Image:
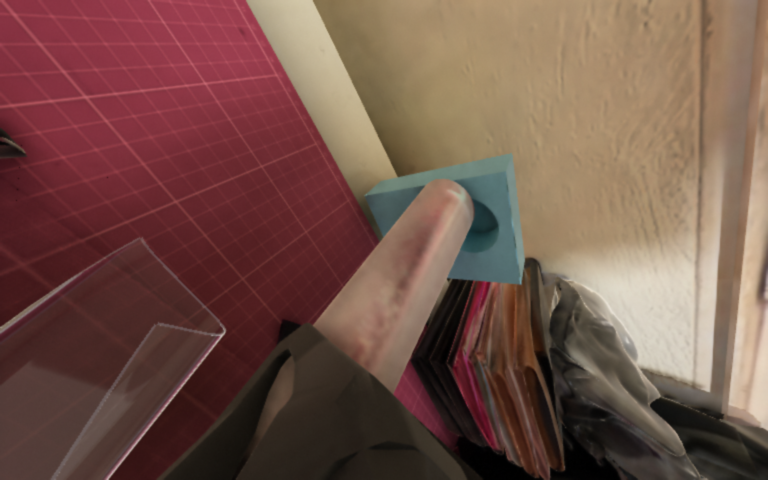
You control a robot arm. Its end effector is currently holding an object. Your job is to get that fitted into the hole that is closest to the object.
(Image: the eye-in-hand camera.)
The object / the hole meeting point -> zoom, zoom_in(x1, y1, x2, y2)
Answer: zoom_in(320, 70, 630, 380)
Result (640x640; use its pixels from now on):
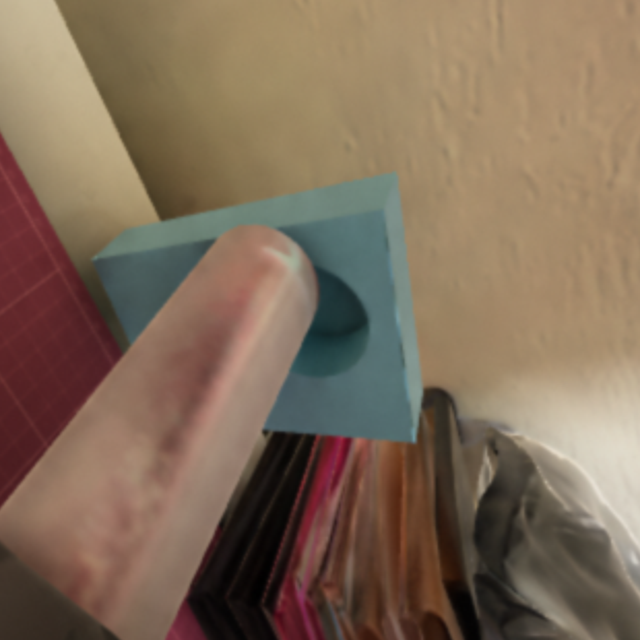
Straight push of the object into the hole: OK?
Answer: Not yet. Shift the object 18.7 mm to the right and 9.4 mm away from the viewer. Then slide it straight in.
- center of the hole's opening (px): (303, 323)
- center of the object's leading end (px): (261, 284)
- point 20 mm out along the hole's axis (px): (287, 358)
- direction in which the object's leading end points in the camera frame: [0.49, -0.60, 0.63]
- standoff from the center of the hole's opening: 2.1 mm
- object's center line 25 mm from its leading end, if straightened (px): (236, 325)
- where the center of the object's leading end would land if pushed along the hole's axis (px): (263, 281)
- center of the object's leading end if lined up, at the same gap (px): (301, 327)
